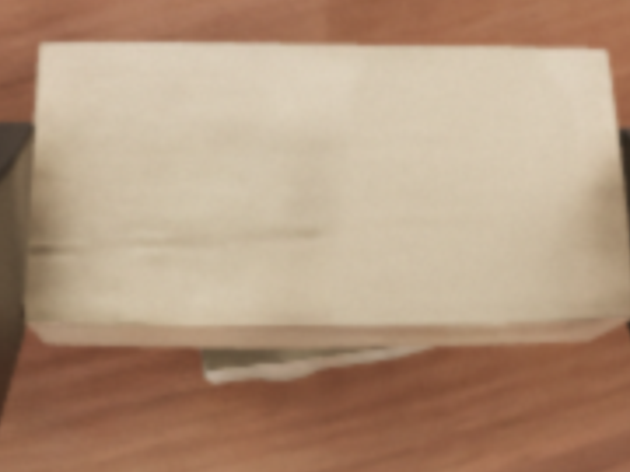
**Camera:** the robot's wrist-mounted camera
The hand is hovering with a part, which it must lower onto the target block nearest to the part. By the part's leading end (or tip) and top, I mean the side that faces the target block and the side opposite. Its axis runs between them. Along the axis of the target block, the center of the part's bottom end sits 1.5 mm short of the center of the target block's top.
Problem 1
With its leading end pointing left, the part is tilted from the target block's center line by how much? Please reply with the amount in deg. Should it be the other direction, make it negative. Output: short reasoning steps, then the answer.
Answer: Leading end at (322, 217)
10 mm back along its center line: (333, 192)
If it were straight, that would be at (333, 199)
The difference has a component of 0.1 px left
At about 9.76 px/mm, that's 0.1 / 9.76 = 0.0 mm
Its top leans asin(0.0 / 10) = 0° that way
=> 0
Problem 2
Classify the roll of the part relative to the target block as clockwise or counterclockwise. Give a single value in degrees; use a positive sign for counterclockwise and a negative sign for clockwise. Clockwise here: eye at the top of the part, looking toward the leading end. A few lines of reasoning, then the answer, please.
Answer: Across its leading end, its midline runs from (49, 214) to (581, 215)
Matched to the target block, that would run from (50, 252) to (575, 179)
So it's rolled about 8° clockwise
=> -8
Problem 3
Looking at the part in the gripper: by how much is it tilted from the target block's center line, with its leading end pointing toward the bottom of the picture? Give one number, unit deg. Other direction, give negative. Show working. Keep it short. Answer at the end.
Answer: Leading end at (322, 217)
10 mm back along its center line: (333, 192)
If it were straight, that would be at (333, 199)
The difference has a component of 7.3 px toward the top of the picture
At about 9.63 px/mm, that's 7.3 / 9.63 = 0.8 mm
Its top leans asin(0.8 / 10) = 5° that way, so its leading end points toward the bottom of the picture
=> 5
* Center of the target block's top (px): (321, 226)
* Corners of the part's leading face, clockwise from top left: (56, 92), (569, 96), (591, 341), (43, 344)
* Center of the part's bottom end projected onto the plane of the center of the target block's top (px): (321, 220)
